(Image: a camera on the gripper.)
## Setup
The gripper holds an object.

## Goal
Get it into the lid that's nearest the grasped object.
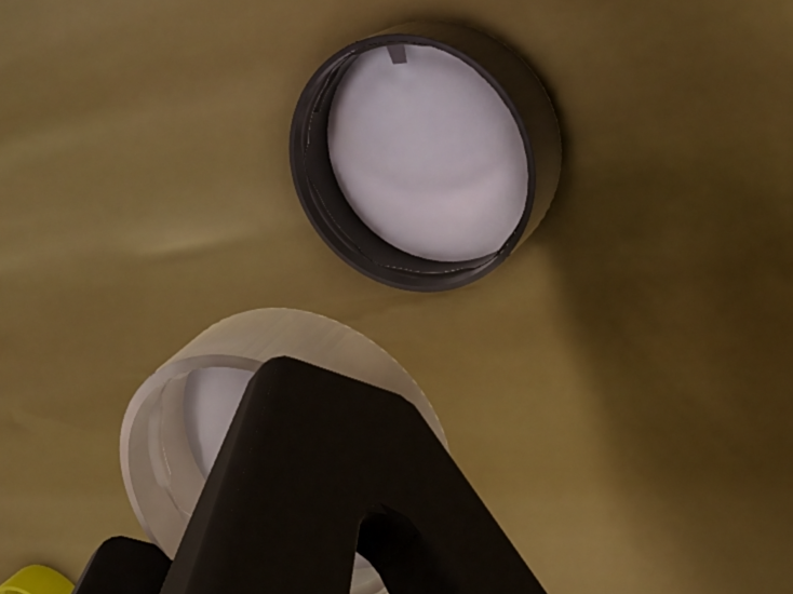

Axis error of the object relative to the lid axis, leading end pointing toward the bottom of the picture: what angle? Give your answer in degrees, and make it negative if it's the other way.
-2

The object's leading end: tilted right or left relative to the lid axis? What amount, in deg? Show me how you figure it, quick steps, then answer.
Leading end at (309, 442)
10 mm back along its center line: (261, 499)
If it were straight, that would be at (255, 494)
The difference has a component of 6.5 px right
At about 9.98 px/mm, that's 6.5 / 9.98 = 0.7 mm
Its rear end leans asin(0.7 / 10) = 4° that way, so its leading end points left
Final answer: 4 degrees left

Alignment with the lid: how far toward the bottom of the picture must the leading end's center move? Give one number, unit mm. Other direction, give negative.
-2.0
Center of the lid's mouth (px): (403, 168)
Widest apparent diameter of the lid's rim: 255 px
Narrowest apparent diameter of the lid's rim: 223 px
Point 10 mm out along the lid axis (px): (376, 186)
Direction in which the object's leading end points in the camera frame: [0.48, -0.38, 0.79]
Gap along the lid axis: 74.4 mm
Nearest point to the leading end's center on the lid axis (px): (113, 359)
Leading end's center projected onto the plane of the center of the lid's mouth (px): (551, 209)
